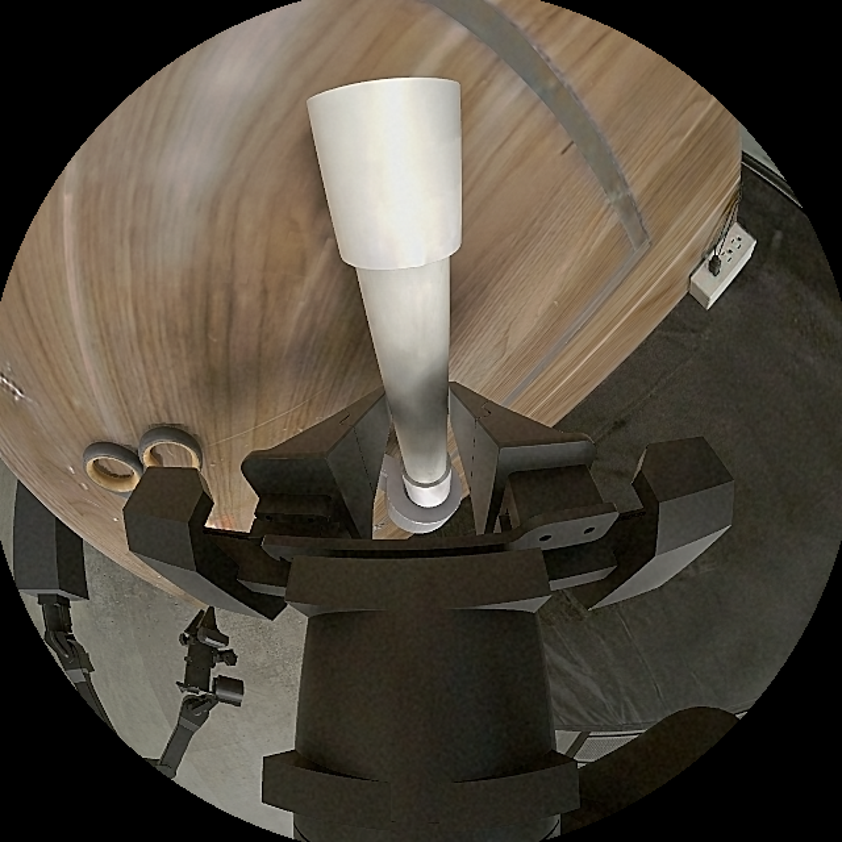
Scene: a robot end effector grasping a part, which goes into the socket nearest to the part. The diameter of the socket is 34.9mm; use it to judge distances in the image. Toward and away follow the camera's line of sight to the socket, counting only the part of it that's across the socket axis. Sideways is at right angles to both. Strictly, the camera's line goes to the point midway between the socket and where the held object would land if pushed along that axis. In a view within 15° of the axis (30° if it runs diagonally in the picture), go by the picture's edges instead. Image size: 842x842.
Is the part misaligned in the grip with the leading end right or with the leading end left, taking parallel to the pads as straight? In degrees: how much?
0°
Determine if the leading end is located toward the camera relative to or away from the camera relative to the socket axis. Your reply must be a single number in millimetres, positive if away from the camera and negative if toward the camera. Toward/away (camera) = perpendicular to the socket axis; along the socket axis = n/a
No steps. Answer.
-0.7
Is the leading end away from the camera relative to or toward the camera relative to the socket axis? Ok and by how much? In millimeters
Toward, 0.7 mm
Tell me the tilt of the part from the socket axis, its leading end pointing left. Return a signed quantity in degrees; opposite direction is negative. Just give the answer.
-11
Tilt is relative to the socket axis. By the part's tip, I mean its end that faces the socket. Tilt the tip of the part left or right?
Left
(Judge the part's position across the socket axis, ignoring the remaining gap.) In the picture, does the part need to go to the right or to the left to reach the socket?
It needs to go to the left.
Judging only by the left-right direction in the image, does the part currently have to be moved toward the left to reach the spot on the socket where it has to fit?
Yes
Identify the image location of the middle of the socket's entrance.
x=425, y=486
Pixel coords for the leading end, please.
x=428, y=486
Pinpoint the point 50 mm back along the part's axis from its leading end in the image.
x=425, y=459
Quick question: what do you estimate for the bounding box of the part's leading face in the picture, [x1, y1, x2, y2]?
[407, 467, 449, 507]
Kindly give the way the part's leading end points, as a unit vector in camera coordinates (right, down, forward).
[0.06, 0.54, 0.84]
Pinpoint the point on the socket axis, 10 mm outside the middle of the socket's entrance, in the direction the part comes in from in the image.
x=427, y=481
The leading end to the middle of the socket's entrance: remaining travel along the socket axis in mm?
Can't tell exactly at this size: probably 0 to 24 mm. A closer look would help.
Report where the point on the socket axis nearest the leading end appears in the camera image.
x=425, y=484
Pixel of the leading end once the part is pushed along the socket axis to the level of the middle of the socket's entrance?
x=427, y=488
